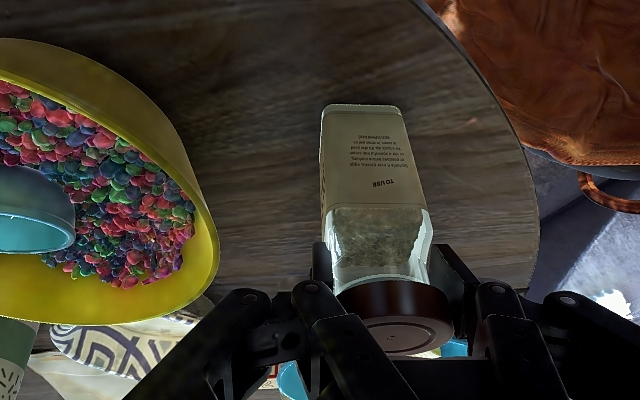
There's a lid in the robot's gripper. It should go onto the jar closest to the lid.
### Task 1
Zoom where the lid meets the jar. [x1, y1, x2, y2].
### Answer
[320, 210, 500, 390]
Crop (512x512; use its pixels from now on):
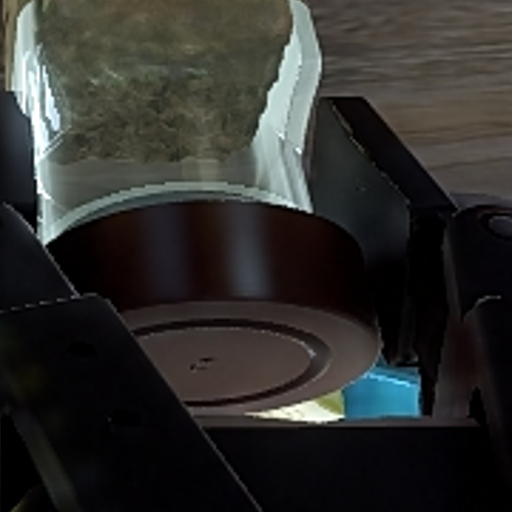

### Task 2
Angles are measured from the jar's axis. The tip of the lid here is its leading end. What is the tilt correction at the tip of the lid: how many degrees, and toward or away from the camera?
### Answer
3.9° away from the camera

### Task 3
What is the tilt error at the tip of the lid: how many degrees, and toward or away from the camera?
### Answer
3.9° toward the camera

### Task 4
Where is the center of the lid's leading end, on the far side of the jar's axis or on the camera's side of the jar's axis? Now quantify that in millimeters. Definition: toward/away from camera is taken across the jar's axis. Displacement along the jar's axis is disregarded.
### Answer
Far side, 0.8 mm

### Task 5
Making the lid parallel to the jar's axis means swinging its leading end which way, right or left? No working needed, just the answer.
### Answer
Left

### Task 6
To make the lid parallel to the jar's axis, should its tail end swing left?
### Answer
No
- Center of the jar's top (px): [174, 259]
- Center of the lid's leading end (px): [191, 274]
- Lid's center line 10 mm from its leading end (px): [200, 348]
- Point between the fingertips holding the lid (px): [165, 142]
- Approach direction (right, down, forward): [-0.02, -0.74, 0.68]
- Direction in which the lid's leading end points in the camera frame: [0.00, -0.78, 0.62]
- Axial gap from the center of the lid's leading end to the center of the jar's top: 2.1 mm
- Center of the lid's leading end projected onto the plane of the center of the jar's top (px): [189, 260]
